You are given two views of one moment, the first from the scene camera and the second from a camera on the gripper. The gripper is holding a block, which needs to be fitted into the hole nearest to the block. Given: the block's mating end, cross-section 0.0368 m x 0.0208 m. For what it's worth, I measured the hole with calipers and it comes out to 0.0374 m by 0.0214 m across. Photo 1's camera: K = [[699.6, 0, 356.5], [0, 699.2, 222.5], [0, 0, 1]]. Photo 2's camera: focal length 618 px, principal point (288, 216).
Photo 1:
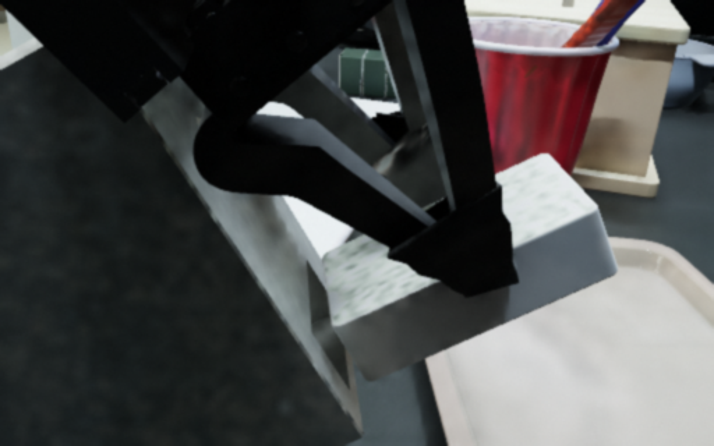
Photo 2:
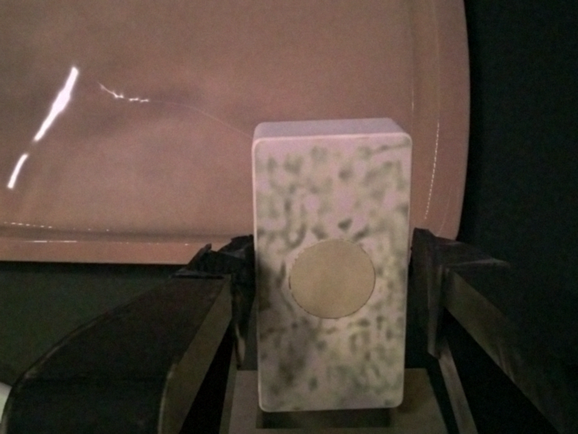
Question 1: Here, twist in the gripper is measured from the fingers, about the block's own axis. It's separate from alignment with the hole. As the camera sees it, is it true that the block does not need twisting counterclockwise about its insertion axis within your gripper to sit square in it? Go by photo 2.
Yes
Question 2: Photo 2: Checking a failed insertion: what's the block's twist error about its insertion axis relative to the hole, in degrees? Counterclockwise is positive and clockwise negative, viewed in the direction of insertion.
2°
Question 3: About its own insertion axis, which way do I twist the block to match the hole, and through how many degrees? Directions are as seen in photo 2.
Clockwise, through 2 degrees.
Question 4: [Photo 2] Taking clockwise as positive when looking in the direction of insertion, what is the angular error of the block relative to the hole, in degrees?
-2°
